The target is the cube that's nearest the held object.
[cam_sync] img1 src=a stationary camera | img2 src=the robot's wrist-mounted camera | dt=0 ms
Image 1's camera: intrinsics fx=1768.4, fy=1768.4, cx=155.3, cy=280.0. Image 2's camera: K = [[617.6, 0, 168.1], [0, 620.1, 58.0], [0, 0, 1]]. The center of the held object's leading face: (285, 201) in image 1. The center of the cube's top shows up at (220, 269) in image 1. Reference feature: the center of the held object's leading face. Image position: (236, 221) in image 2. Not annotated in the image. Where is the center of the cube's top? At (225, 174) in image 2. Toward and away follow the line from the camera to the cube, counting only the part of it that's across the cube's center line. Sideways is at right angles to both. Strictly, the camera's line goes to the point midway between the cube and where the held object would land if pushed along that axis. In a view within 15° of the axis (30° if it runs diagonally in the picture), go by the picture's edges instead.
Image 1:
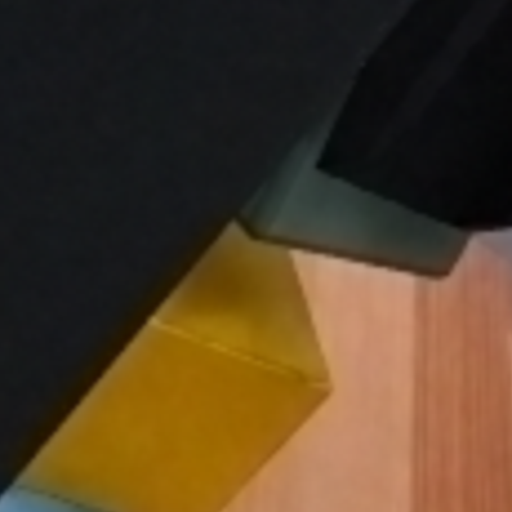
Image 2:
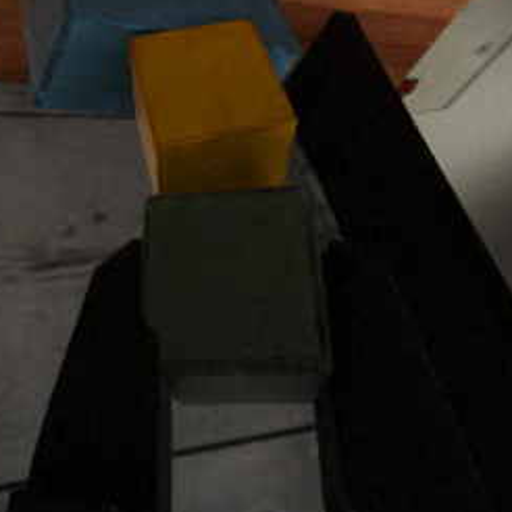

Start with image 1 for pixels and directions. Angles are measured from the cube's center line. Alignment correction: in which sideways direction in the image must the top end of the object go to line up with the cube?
Right

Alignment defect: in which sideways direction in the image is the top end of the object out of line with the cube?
Left

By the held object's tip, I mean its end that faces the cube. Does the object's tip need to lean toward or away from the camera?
It needs to lean away from the camera.

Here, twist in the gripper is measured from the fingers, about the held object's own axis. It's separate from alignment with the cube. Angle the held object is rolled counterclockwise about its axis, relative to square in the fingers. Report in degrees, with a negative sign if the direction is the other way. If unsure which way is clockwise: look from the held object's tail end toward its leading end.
8

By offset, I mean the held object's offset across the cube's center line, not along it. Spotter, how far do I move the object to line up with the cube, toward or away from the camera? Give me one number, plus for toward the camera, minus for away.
+1.8 mm

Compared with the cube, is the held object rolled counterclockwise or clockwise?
counterclockwise

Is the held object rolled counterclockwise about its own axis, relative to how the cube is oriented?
yes

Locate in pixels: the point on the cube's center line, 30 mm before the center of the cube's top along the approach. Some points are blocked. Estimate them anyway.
(381, 82)

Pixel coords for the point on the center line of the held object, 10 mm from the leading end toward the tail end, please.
(325, 124)

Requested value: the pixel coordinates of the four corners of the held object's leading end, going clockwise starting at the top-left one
(123, 116), (316, 165), (449, 287), (247, 244)

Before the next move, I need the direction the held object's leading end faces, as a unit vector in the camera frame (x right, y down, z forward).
[-0.42, 0.84, 0.34]

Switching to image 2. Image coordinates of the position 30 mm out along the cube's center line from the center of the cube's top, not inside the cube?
(274, 322)

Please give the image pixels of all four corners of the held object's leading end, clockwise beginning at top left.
(142, 192), (311, 180), (316, 245), (178, 252)

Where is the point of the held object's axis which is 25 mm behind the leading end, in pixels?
(242, 366)

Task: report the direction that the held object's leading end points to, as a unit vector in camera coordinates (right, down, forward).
[0.03, -0.80, 0.60]

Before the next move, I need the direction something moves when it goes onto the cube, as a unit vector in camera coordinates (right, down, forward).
[-0.22, -0.72, 0.66]

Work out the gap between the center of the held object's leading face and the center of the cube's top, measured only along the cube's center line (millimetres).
11.1 mm

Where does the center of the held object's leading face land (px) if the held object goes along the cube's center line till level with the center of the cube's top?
(220, 171)

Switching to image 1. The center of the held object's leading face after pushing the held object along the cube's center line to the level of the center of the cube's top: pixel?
(228, 266)
